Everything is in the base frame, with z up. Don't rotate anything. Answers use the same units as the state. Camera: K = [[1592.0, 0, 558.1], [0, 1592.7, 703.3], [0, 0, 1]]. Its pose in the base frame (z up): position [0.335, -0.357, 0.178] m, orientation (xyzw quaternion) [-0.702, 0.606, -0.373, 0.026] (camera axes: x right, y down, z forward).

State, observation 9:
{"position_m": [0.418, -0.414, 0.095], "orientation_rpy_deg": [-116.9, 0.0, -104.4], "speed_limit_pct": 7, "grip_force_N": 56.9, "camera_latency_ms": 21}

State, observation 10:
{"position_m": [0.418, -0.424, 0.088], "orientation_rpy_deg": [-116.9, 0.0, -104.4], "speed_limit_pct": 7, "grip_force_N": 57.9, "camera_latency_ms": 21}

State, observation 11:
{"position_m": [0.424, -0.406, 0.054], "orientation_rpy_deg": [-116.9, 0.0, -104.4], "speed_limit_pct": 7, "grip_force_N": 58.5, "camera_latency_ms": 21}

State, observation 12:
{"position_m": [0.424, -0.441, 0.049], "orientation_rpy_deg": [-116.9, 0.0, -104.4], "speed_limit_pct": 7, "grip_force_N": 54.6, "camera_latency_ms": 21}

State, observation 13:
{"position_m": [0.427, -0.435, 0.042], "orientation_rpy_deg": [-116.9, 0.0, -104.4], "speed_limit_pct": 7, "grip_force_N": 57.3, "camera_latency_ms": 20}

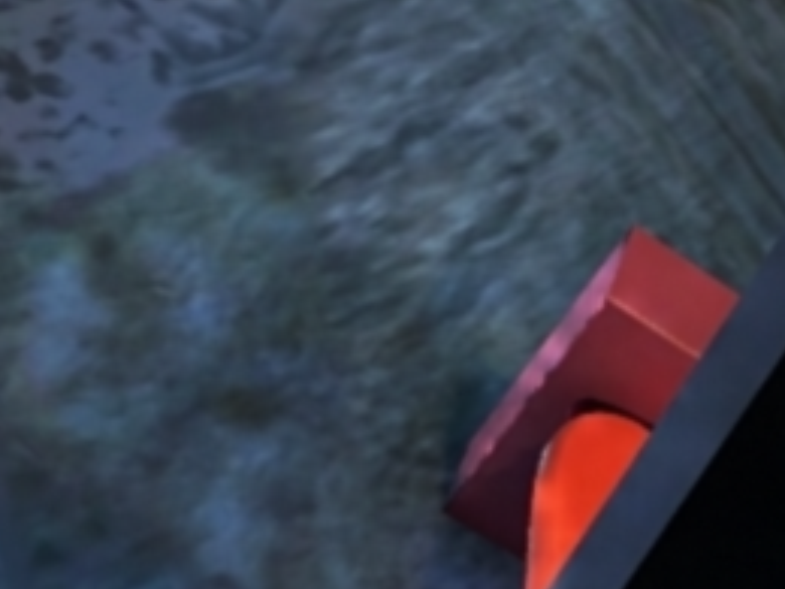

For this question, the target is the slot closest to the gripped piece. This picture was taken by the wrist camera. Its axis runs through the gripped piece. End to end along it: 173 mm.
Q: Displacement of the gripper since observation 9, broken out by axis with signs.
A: [0.009, -0.021, -0.053]
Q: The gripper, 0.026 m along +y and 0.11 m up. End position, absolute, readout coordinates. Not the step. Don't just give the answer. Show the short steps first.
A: Now at [0.427, -0.435, 0.042]
Move by [0.000, 0.026, 0.110]
x: 0.427 + 0.000 = 0.427
y: -0.435 + 0.026 = -0.409
z: 0.042 + 0.110 = 0.152
Answer: [0.427, -0.409, 0.152]
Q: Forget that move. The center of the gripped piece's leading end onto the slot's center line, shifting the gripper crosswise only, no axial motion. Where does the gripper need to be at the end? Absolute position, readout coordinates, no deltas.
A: [0.426, -0.438, 0.041]
